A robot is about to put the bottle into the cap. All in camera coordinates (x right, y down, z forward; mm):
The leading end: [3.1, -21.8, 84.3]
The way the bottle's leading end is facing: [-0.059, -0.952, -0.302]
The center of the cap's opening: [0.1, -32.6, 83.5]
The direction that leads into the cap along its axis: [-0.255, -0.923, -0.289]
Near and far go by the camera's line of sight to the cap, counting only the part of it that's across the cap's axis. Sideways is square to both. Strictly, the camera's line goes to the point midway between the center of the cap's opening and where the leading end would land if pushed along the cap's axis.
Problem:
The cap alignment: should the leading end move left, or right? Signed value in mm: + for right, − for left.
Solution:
0

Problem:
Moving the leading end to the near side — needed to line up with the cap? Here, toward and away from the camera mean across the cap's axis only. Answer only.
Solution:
no

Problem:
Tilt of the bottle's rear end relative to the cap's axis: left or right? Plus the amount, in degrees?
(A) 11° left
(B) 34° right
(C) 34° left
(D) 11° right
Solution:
A
